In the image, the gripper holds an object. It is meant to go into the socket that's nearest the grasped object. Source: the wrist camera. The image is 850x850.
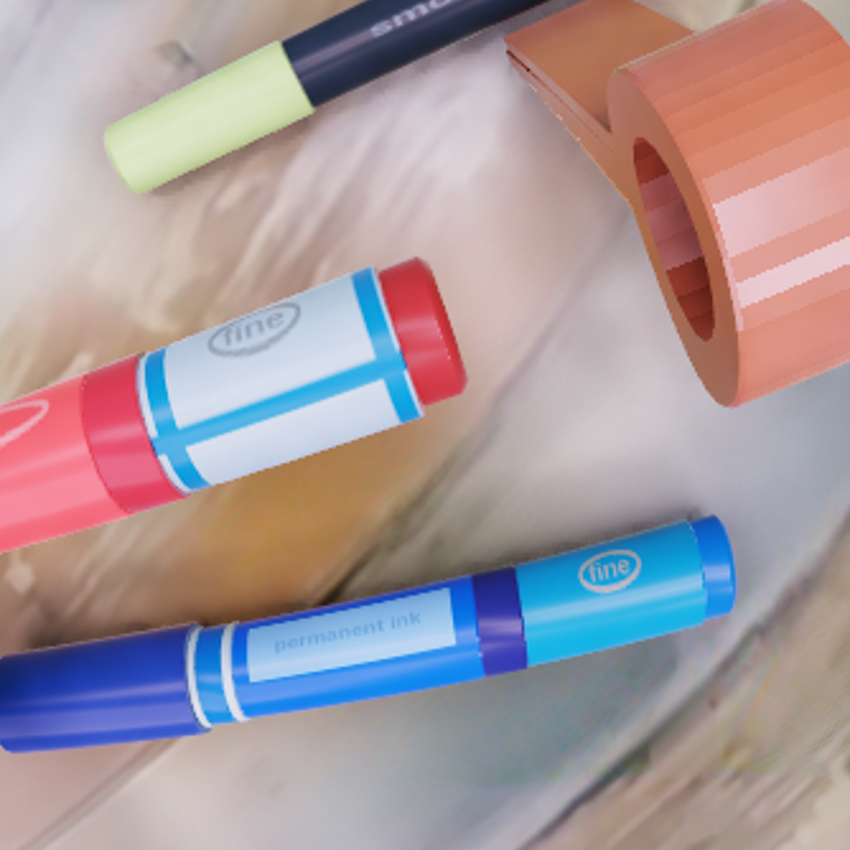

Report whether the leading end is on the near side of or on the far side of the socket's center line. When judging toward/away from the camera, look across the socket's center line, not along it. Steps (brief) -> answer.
Leading end at [449, 320], socket at [674, 238]
Gap along the axis ≈ 26.9 mm
Pushed straight in, it lands at [679, 230]
Its miss has a component of 7.9 px to the near side
Scale that way ≈ 2.17 px/mm
Offset = 7.9 / 2.17 = 3.6 mm
So: near side
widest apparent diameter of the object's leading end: 147 px
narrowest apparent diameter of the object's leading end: 2 px
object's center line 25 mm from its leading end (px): [233, 400]
